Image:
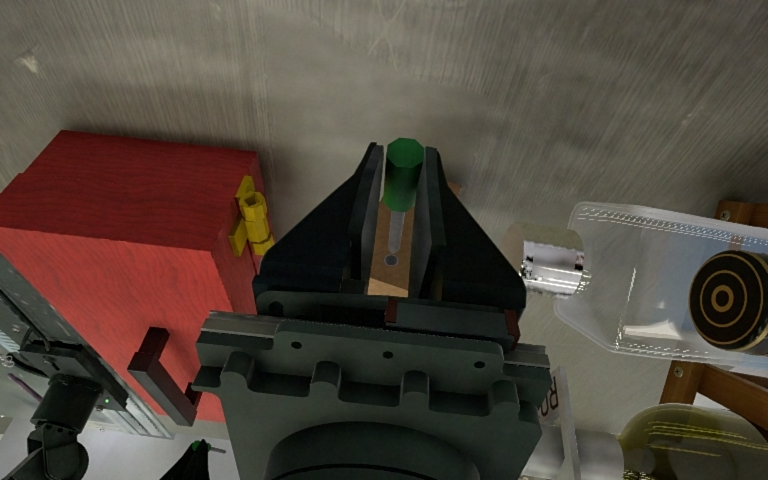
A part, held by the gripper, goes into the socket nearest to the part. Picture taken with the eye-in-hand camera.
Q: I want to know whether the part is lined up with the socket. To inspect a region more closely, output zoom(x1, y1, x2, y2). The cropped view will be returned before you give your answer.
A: zoom(320, 180, 430, 290)
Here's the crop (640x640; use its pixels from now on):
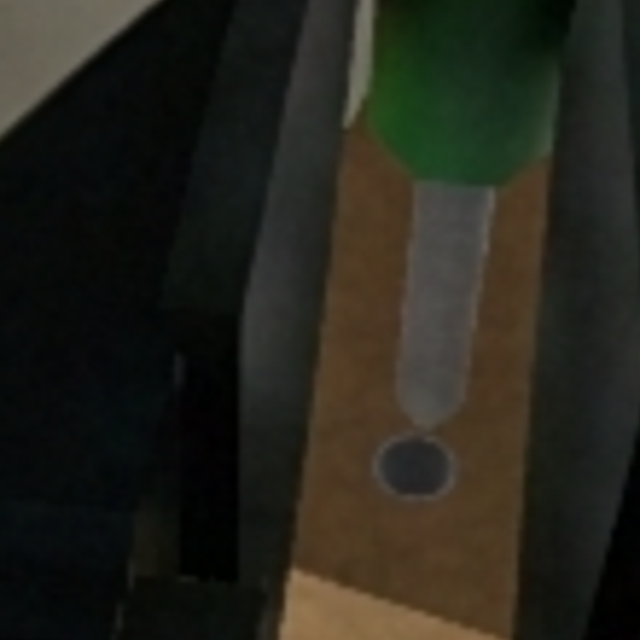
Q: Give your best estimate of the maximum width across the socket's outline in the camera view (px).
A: 74 px
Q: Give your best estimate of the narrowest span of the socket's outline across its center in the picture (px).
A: 59 px
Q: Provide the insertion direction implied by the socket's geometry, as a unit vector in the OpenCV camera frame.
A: [-0.06, 0.63, 0.77]
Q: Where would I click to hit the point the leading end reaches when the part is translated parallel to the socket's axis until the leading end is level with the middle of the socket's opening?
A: (413, 524)
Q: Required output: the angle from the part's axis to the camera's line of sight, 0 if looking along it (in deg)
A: 27.8 deg
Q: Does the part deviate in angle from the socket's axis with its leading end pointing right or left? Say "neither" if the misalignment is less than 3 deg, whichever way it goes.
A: neither
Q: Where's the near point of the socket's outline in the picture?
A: (411, 496)
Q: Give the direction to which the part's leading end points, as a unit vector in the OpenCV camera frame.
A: [-0.04, 0.48, 0.87]
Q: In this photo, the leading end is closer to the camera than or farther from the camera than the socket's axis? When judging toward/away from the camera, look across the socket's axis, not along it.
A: closer
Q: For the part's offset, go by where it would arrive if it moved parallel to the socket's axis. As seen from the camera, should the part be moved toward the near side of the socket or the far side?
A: far
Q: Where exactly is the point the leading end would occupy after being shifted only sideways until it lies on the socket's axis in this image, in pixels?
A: (429, 355)
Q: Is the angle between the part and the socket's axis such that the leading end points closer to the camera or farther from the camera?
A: farther
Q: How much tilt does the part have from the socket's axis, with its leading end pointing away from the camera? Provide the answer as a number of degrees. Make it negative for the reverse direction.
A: +10.2
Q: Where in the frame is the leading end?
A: (427, 413)
